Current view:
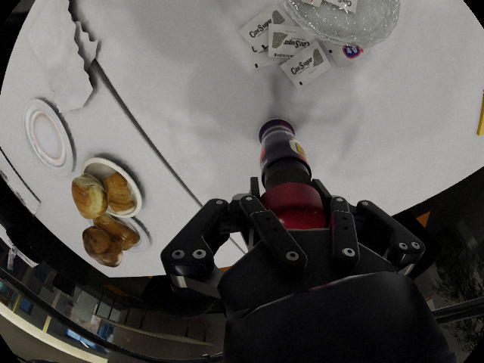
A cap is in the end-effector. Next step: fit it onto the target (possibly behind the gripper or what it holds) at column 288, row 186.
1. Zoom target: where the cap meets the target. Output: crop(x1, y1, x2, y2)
crop(240, 140, 350, 250)
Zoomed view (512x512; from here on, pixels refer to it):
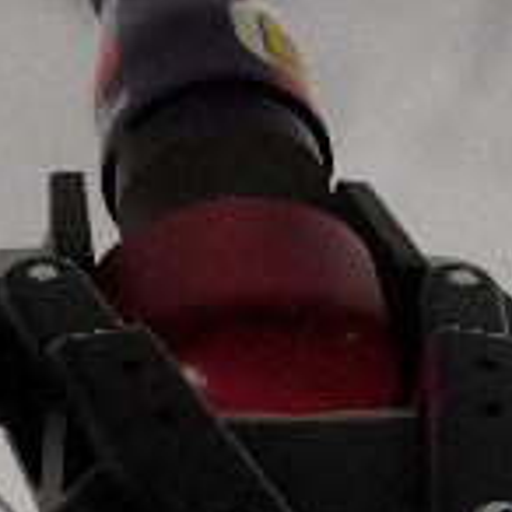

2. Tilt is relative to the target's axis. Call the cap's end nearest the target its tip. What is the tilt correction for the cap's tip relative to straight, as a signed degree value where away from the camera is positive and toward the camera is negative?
+3°

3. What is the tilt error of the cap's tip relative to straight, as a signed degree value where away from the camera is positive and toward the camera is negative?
-3°

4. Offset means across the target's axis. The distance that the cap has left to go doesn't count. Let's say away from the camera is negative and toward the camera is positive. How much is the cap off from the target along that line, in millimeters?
+3.3 mm

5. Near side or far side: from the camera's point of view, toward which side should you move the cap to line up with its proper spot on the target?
Far side

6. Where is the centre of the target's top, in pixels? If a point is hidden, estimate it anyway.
[226, 215]

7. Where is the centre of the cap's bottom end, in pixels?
[228, 310]

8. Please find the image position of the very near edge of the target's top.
[208, 126]

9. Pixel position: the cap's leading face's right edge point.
[375, 280]

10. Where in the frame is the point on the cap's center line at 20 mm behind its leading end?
[243, 407]

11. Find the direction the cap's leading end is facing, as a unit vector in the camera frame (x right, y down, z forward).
[0.04, -0.65, 0.76]

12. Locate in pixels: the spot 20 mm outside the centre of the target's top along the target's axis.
[240, 287]

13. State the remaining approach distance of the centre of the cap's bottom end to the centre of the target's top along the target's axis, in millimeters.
28.0 mm

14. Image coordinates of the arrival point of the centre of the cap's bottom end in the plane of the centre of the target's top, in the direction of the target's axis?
[209, 205]

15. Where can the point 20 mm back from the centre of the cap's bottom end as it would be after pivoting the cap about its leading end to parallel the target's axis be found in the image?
[244, 403]

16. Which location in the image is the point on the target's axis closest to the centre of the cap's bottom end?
[247, 320]

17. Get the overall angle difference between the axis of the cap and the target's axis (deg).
3°
